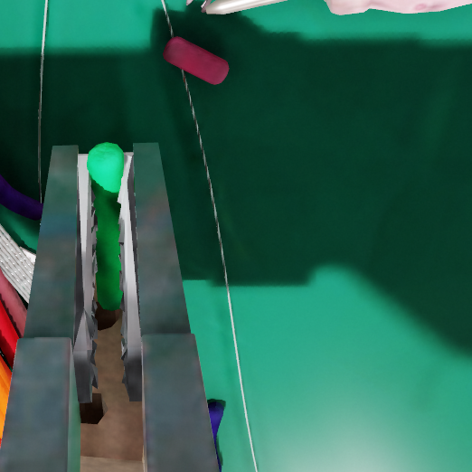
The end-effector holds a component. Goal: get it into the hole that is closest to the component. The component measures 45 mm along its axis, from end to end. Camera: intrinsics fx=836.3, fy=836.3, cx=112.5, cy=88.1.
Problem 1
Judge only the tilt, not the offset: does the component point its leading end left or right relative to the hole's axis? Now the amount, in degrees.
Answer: left, 1 degree

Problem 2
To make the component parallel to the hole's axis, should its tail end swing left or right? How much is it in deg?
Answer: left, 1 degree

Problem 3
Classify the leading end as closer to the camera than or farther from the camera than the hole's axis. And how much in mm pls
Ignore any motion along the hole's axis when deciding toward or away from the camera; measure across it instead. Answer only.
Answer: farther, 2.2 mm

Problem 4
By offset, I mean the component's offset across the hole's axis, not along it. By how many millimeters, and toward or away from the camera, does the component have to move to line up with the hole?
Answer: 2.2 mm toward the camera.
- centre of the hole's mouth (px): (102, 314)
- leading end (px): (113, 300)
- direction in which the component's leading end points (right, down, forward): [0.03, 0.73, 0.68]
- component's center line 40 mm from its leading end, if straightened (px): (102, 170)
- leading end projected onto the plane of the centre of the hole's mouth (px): (113, 303)
